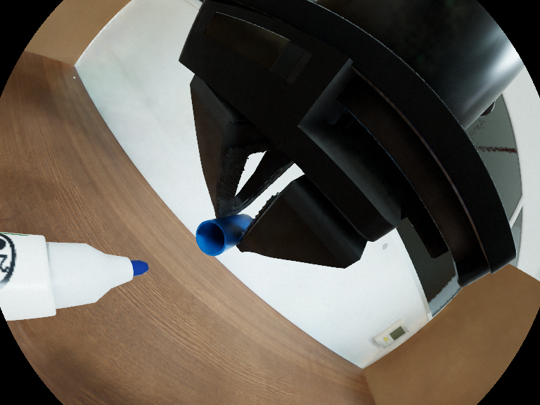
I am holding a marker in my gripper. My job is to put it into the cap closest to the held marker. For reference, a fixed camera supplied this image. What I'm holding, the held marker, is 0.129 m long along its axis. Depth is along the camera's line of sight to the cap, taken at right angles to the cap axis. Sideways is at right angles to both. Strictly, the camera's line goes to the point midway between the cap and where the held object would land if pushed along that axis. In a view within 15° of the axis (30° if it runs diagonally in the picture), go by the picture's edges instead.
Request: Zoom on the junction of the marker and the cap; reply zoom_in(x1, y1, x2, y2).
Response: zoom_in(30, 140, 240, 350)
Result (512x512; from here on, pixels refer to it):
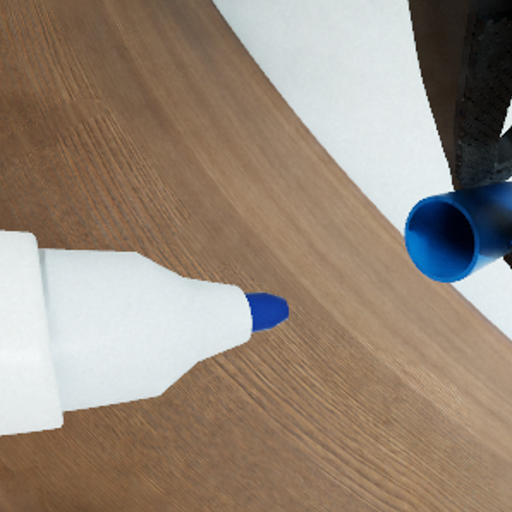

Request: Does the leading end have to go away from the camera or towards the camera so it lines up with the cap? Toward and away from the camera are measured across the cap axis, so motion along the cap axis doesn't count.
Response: away

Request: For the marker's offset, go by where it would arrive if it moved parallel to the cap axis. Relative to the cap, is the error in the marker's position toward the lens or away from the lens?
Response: Toward the lens

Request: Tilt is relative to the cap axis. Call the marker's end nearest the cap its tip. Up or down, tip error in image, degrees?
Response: Down 10°

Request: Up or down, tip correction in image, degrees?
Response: Up 10°

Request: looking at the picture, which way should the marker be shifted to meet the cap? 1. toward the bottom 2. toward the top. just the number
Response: 2

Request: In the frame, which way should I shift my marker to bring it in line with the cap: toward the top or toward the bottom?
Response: top
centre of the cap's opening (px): (440, 240)
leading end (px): (287, 307)
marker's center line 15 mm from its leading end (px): (164, 321)
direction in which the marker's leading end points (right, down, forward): [0.36, 0.11, 0.93]
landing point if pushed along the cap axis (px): (447, 246)
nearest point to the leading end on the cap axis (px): (278, 297)
